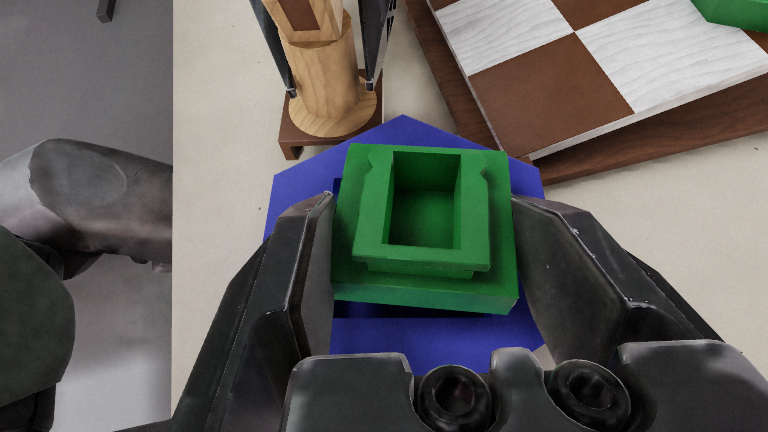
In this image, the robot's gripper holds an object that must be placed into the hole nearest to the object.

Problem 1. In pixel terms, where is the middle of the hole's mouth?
[404, 240]
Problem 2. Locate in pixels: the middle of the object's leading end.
[421, 230]
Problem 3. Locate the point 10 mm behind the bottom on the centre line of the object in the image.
[422, 210]
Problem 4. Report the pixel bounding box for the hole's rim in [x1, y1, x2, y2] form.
[322, 174, 492, 318]
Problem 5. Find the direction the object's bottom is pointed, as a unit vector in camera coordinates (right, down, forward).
[0.04, 0.54, 0.84]
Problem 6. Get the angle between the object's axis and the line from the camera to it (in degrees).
31
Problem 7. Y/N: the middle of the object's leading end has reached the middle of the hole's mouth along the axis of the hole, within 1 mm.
No
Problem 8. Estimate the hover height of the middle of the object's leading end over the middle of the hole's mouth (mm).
7
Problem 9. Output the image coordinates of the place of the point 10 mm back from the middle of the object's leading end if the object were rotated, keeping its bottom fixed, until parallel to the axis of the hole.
[422, 213]
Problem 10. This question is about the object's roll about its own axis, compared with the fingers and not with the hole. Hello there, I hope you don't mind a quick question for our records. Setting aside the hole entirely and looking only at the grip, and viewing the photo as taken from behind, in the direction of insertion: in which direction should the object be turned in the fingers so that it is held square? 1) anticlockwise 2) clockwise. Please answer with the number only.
1
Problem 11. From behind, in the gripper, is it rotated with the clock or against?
with
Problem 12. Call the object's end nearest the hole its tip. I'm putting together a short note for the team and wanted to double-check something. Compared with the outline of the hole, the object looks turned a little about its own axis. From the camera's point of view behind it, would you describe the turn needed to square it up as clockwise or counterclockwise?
Counterclockwise
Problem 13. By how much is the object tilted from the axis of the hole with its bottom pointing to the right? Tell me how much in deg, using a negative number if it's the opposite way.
-1
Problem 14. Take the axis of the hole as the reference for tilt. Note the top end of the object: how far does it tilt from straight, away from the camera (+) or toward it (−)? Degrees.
4°
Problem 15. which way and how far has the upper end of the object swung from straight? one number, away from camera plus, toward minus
+4°
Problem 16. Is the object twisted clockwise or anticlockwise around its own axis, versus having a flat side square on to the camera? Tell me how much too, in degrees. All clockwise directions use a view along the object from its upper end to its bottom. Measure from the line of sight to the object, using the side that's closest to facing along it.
1 degree anticlockwise
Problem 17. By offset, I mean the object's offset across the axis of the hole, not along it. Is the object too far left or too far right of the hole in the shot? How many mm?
Right, 5 mm
